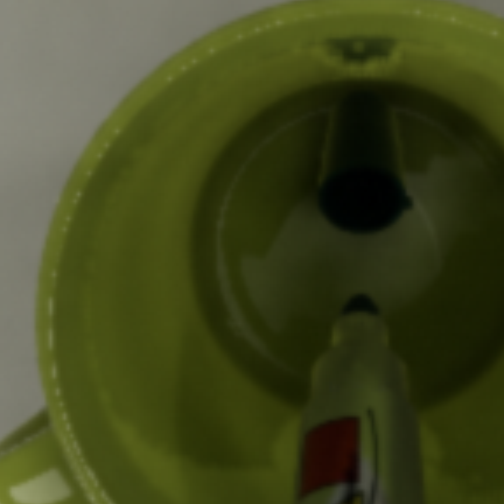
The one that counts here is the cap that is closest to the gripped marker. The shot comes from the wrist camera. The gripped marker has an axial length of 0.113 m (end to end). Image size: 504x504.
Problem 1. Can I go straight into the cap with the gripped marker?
Yes. It's lined up and straight, so slide it straight in.
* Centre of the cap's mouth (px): (362, 199)
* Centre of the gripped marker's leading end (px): (360, 299)
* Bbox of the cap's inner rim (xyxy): [323, 169, 400, 229]
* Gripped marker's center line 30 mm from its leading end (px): (359, 451)
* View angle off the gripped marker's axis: 44.8°
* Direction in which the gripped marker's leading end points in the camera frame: [0.02, -0.64, 0.77]
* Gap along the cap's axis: 29.6 mm
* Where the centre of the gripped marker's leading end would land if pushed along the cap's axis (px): (361, 192)
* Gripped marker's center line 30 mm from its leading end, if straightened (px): (358, 452)
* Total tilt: 0.5°
